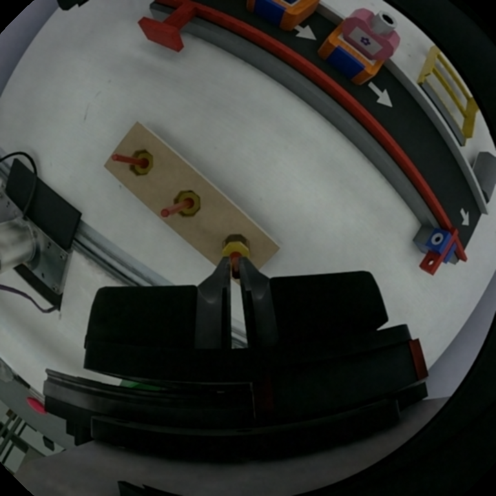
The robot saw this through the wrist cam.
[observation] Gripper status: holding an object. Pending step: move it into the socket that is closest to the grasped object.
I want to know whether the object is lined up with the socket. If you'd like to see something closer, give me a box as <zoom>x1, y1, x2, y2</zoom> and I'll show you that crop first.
<zoom>170, 210, 270, 310</zoom>
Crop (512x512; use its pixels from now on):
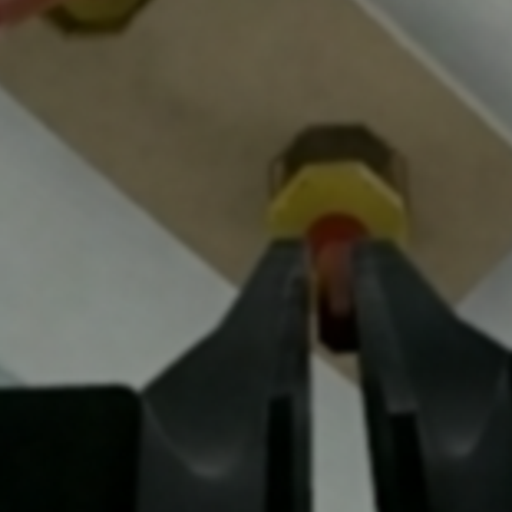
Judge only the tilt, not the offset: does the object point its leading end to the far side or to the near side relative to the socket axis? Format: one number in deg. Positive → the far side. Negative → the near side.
4
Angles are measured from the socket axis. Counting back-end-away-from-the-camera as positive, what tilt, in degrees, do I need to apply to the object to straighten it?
4 degrees
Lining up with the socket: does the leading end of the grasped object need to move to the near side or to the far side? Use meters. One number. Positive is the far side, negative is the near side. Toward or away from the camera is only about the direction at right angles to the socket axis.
0.0007
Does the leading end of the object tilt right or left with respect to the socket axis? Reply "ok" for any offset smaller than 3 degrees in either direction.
ok
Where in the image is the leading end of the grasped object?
(335, 204)
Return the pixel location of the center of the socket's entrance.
(339, 189)
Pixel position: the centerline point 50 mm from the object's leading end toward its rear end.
(339, 284)
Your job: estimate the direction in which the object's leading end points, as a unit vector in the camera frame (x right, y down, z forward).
[-0.07, -0.21, 0.98]
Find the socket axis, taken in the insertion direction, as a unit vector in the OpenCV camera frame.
[-0.07, -0.27, 0.96]
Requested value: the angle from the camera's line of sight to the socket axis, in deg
15 degrees
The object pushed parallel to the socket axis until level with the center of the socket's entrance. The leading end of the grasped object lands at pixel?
(334, 186)
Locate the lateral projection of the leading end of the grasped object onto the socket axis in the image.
(340, 208)
